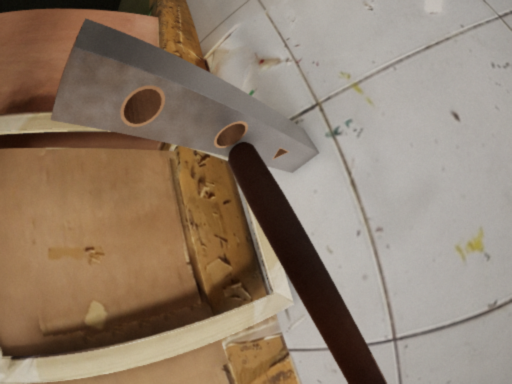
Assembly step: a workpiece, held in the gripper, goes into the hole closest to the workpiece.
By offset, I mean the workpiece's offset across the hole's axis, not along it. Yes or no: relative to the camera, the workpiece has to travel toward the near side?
Yes
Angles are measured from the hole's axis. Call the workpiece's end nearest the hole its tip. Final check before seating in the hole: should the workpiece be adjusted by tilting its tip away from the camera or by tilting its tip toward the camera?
It should be adjusted by tilting its tip 13° toward the camera.
